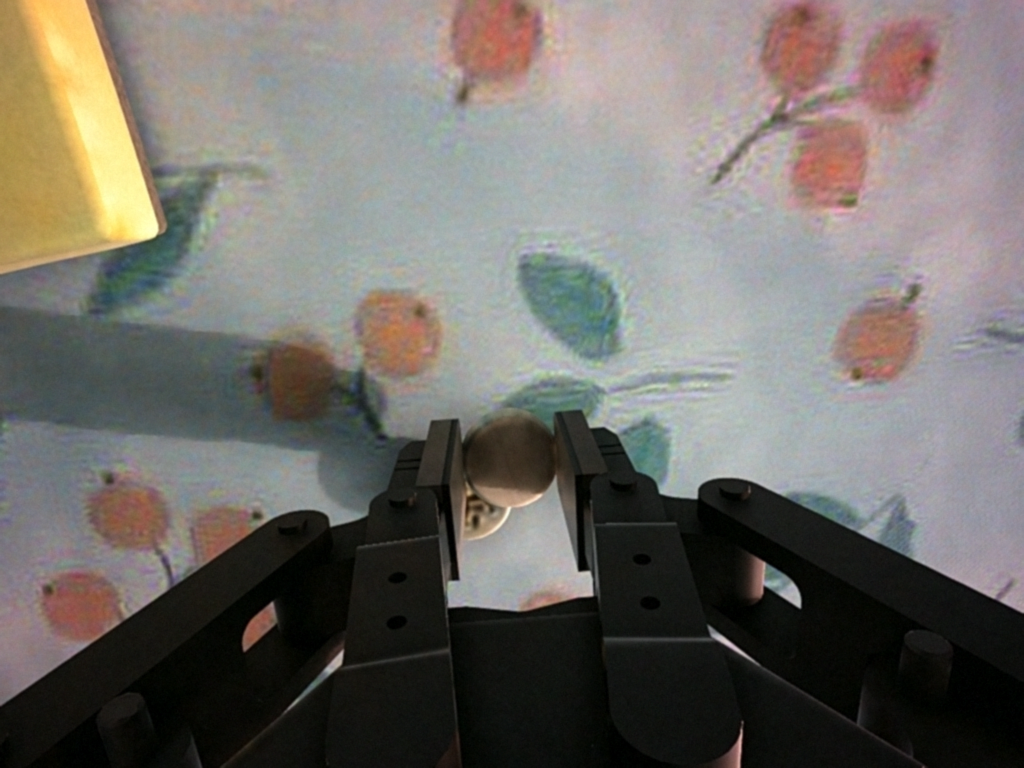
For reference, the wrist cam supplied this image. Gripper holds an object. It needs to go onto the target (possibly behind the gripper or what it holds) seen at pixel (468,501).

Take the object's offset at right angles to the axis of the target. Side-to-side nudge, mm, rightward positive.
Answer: -12.7 mm
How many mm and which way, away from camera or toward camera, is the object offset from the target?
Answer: 13.6 mm toward the camera.
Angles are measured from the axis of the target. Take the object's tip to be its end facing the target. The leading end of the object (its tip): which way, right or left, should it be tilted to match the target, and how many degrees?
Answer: Left, 3.4°
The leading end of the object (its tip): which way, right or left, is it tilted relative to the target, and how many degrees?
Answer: Right, 3.4°
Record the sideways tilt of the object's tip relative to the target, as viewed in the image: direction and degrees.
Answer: Right, 3.4°
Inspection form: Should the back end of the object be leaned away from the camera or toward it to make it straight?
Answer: The back end should be leaned 5.2° away from the camera.
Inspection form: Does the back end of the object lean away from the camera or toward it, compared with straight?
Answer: The back end leans 5.2° toward the camera.
